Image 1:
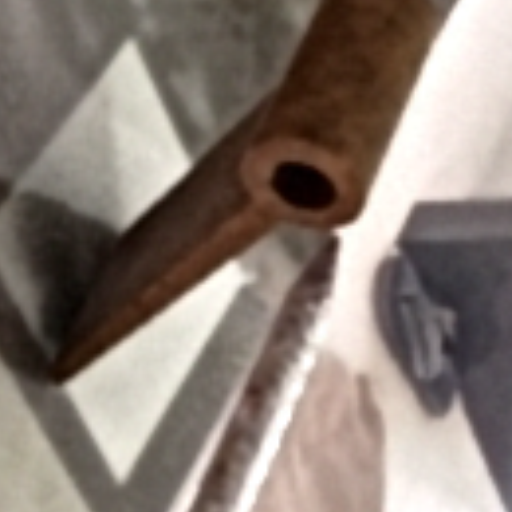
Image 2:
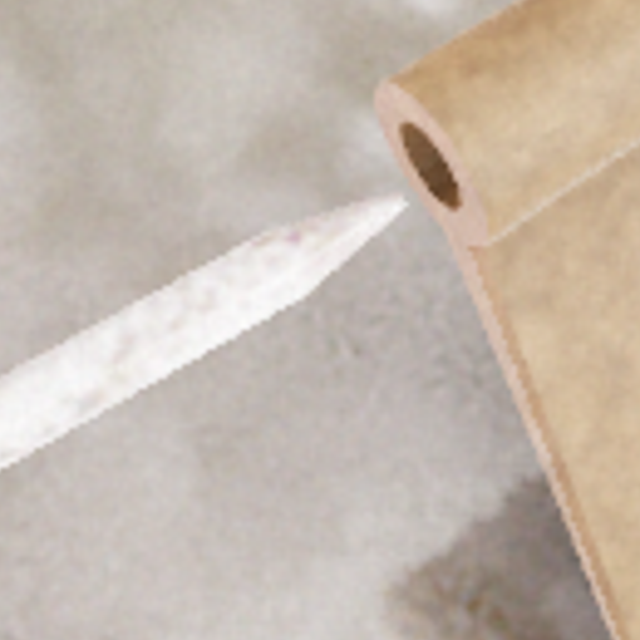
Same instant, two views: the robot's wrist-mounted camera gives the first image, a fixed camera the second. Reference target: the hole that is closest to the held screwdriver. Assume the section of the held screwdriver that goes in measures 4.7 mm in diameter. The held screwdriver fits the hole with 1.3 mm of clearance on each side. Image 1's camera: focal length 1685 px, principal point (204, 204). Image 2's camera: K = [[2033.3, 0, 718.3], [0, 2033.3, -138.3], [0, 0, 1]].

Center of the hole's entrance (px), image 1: (302, 186)
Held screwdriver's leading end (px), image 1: (336, 237)
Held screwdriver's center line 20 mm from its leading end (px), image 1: (270, 387)
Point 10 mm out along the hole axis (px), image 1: (269, 259)
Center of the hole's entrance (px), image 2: (430, 165)
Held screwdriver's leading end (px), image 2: (401, 199)
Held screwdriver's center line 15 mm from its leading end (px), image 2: (197, 311)
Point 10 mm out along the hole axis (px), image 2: (309, 243)
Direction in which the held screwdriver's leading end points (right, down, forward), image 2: [0.79, -0.39, 0.48]
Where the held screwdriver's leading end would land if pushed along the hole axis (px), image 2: (456, 163)
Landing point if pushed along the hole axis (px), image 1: (350, 205)
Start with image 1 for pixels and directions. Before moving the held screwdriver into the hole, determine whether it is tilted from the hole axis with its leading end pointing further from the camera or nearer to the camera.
Further
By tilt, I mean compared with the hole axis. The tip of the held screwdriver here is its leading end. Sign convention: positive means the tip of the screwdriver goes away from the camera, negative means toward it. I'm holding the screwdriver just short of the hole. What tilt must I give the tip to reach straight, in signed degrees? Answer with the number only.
-4
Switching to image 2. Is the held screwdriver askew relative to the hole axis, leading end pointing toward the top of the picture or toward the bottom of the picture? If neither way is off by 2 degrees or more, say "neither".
Down
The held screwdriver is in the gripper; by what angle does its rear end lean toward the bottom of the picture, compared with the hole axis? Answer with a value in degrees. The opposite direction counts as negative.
-4
